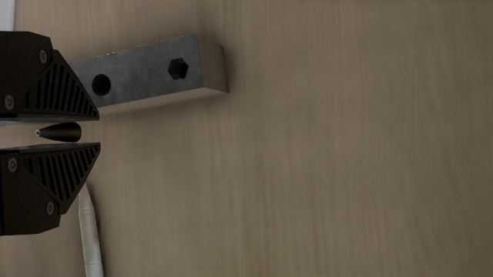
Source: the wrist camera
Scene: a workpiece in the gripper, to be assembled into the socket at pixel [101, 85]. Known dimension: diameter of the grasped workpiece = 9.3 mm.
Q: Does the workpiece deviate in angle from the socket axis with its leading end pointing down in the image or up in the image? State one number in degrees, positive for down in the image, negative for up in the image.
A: -1

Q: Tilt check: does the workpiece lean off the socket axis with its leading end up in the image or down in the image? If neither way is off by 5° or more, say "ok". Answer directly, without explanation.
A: ok

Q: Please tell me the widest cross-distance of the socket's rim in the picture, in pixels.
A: 22

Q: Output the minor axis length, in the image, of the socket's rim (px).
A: 19

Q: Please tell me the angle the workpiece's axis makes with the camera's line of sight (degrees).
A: 45

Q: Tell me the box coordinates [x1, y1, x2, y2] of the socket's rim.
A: [91, 73, 110, 96]

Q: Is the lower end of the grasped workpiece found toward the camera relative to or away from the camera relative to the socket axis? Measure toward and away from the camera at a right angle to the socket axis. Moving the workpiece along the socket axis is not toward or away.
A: away

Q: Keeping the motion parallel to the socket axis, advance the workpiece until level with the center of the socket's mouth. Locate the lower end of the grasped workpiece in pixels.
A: x=95, y=132

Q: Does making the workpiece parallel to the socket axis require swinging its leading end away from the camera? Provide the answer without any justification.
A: yes

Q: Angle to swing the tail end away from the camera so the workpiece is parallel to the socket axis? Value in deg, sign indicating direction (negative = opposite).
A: -5

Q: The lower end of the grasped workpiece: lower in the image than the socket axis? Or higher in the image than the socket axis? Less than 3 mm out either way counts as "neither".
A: lower

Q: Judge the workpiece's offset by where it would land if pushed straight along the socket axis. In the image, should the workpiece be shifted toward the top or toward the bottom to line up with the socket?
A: Toward the top

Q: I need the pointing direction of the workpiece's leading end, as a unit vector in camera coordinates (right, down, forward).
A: [0.40, -0.03, 0.92]

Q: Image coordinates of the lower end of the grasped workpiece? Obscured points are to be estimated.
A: x=74, y=132

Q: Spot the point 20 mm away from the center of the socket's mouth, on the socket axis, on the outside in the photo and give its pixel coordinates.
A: x=73, y=80
